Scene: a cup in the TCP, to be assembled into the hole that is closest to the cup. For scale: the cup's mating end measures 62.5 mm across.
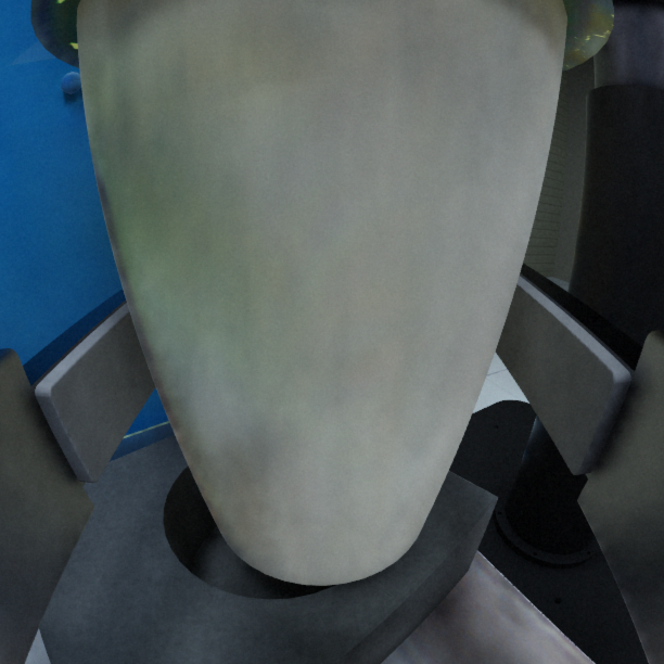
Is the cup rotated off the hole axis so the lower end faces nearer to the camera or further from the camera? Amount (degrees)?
further, 1°

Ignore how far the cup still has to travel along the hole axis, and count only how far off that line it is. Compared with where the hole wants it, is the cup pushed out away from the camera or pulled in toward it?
Pulled in
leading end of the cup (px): [320, 500]
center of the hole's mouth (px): [275, 499]
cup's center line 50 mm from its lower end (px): [319, 317]
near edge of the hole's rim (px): [278, 599]
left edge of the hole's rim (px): [165, 500]
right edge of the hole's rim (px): [389, 490]
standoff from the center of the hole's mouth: 3.0 mm
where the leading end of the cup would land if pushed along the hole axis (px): [320, 508]
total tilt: 1°
